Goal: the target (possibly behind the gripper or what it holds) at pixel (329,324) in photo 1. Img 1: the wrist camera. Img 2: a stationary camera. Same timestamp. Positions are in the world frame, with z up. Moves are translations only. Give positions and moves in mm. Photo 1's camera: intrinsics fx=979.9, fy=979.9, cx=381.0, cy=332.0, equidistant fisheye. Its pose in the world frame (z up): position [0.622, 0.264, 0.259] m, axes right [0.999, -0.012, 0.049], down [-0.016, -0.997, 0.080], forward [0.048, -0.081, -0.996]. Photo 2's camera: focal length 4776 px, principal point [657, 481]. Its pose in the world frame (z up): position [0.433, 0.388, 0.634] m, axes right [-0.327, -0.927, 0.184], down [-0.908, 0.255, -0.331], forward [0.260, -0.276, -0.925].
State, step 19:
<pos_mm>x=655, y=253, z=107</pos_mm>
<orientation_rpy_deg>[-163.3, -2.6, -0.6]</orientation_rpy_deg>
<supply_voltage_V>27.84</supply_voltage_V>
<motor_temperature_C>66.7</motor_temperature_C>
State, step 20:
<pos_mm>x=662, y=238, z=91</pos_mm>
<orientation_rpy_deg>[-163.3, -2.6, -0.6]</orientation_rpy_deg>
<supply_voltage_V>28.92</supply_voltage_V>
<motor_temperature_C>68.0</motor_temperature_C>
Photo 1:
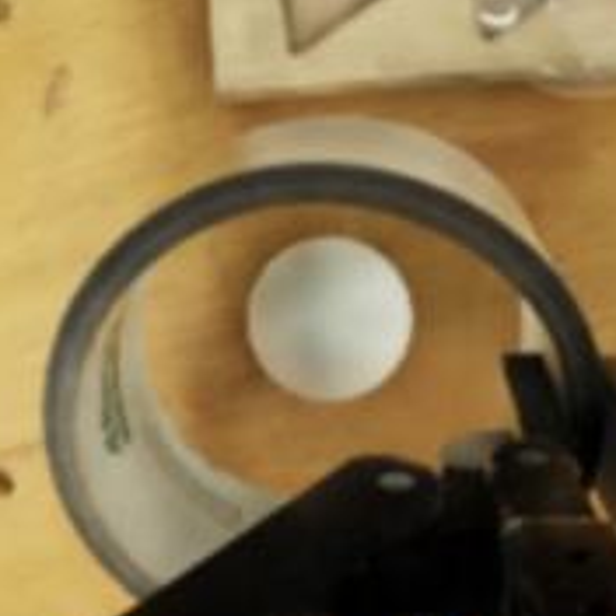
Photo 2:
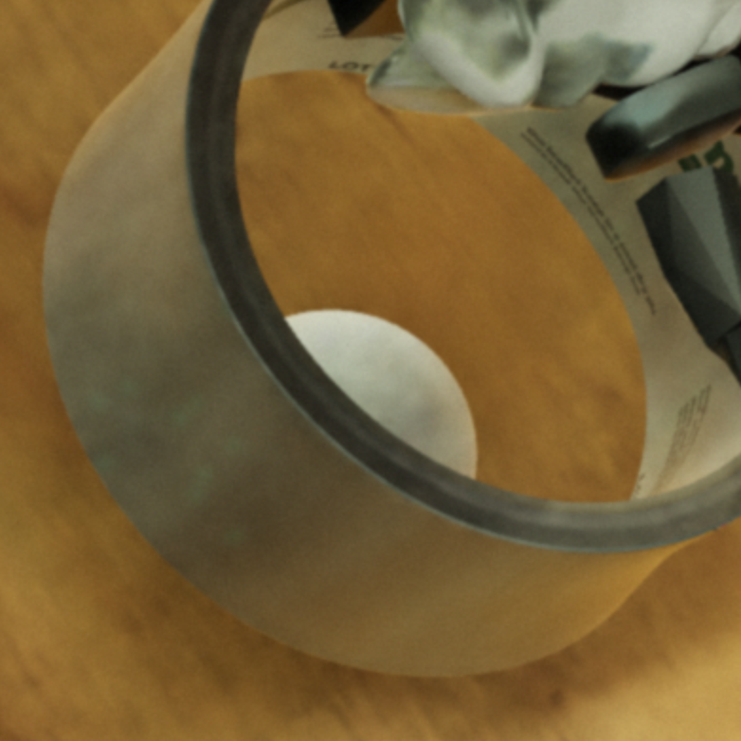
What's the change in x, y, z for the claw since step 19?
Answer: x=7, y=-15, z=-16
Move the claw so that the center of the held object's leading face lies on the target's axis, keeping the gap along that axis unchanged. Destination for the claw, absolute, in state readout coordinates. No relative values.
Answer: x=662, y=238, z=91
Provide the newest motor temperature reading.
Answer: 68.0 C
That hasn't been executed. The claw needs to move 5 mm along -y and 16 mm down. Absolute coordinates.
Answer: x=662, y=233, z=75
